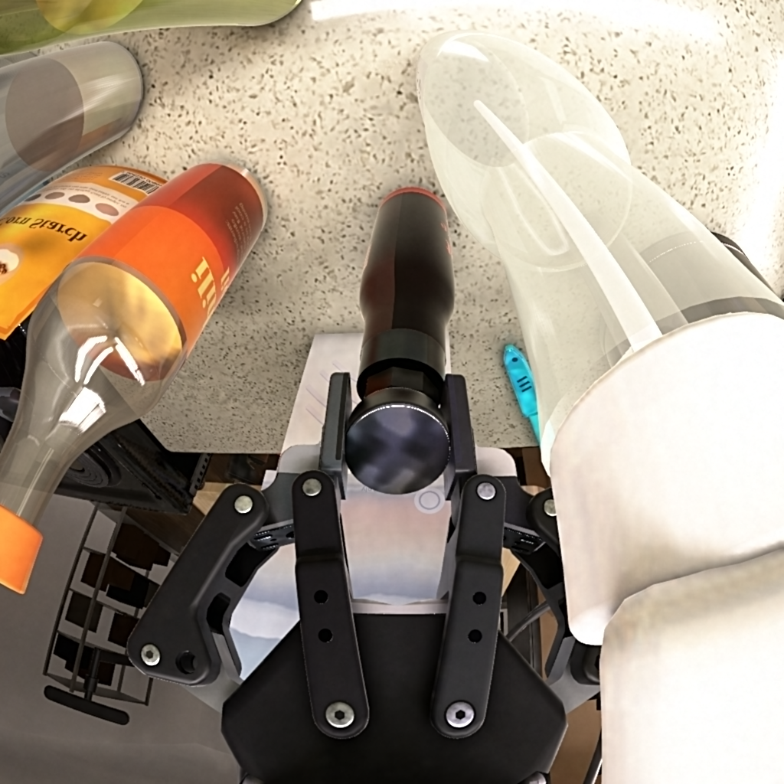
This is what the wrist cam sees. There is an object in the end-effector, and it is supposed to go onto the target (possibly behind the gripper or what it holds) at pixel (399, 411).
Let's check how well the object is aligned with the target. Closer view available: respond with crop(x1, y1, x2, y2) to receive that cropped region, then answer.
crop(310, 350, 470, 510)
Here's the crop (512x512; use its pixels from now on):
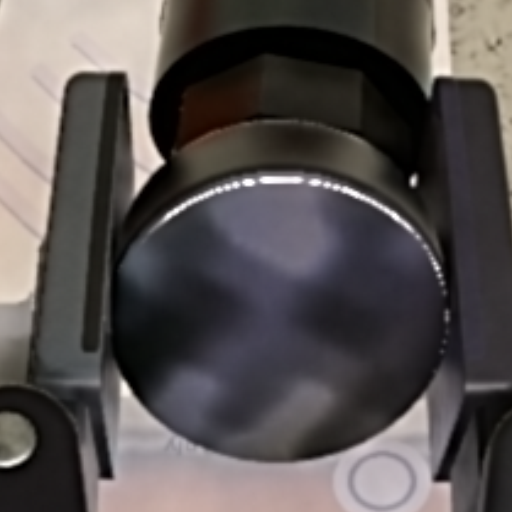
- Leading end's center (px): (277, 265)
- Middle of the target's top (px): (285, 198)
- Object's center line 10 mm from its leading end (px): (279, 315)
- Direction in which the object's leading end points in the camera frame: [-0.01, -0.38, 0.92]
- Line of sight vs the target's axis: 51.2 deg
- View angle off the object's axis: 28.4 deg
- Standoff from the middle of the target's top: 11 mm
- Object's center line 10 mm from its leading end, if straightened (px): (271, 348)
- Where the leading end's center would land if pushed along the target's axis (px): (283, 181)

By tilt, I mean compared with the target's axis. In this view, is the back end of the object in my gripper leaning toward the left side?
No

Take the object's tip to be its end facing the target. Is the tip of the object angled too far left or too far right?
Too far left

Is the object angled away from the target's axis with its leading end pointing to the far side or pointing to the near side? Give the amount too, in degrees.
Far side, 25.9 deg

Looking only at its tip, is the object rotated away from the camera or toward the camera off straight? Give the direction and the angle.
Away from the camera, 25.9°

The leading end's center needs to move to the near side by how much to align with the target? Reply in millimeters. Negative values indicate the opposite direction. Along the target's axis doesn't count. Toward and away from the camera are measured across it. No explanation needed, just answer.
-3

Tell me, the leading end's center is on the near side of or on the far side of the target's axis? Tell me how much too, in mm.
Near side, 3 mm
